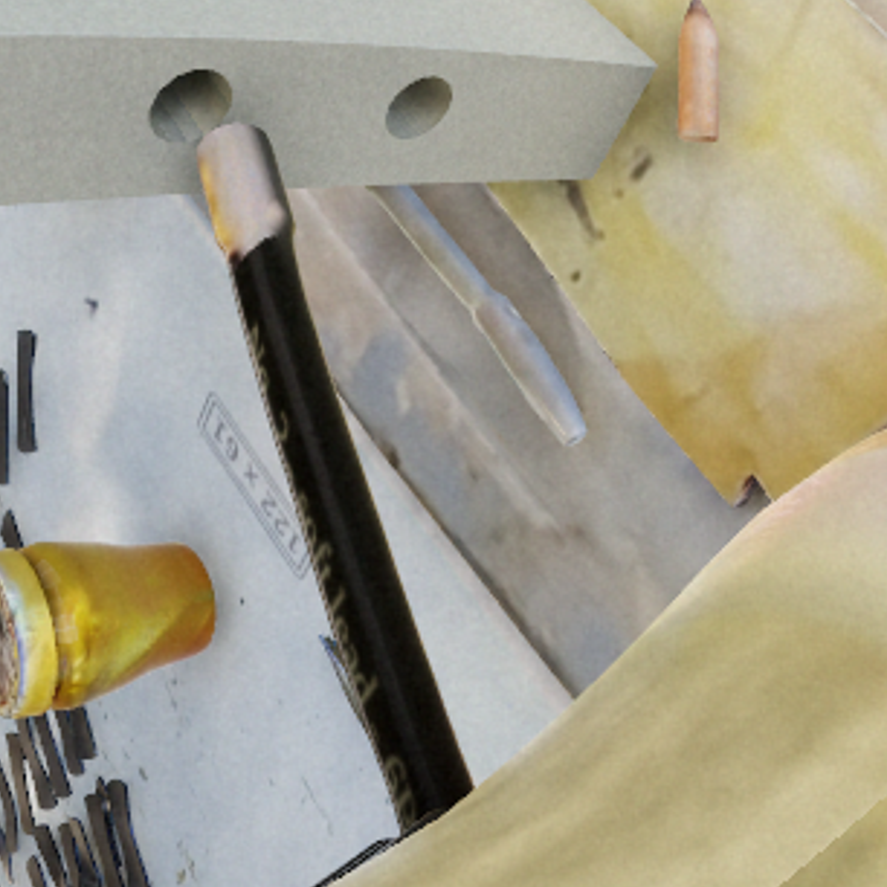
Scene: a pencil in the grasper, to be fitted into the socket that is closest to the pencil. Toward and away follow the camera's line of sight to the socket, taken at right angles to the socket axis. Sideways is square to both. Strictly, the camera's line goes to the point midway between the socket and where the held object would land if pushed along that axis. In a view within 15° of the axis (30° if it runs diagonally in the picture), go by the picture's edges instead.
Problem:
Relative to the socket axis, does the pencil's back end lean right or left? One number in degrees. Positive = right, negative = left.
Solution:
-12
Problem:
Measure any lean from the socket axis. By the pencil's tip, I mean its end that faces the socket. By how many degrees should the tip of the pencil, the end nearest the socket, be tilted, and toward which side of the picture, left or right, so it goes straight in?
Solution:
12° to the left
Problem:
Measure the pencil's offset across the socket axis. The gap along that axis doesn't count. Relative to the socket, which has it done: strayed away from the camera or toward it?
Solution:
away
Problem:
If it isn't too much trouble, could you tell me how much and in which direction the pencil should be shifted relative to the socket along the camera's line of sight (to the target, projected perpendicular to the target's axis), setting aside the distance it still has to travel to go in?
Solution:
6.8 mm toward the camera
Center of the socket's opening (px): (191, 107)
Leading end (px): (231, 147)
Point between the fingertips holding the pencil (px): (447, 837)
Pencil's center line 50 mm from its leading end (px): (317, 412)
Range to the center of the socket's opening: 17.2 cm
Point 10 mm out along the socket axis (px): (217, 145)
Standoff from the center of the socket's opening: 5.6 mm
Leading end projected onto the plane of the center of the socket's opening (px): (217, 126)
